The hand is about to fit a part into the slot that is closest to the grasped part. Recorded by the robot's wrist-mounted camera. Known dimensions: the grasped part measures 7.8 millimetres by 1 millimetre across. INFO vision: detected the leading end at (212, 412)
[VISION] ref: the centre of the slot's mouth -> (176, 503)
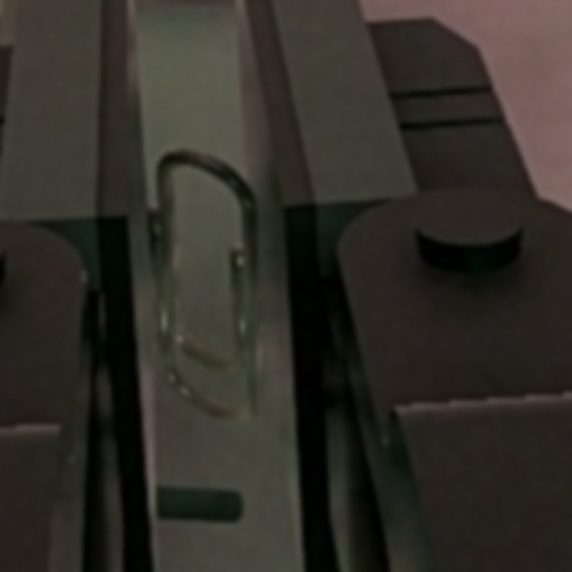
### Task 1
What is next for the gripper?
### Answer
Swing the part's back end 3 deg further from the camera, pivoting on its leading end. Turn it 25 deg anticlockwise, as seen from its back end. Move the part 2.6 mm to the left. Then slide it straight in.
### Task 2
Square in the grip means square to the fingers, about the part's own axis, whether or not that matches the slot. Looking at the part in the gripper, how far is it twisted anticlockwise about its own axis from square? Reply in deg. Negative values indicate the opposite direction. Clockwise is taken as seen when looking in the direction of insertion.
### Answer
-31
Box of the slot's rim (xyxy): [109, 484, 244, 523]
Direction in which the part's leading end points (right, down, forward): [0.07, 0.71, 0.70]
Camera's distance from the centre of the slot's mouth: 18.5 cm
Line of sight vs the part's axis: 32 deg
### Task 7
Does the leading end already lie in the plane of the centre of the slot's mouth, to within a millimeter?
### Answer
No
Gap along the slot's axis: 10.4 mm
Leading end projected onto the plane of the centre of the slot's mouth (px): (214, 498)
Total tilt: 3 deg
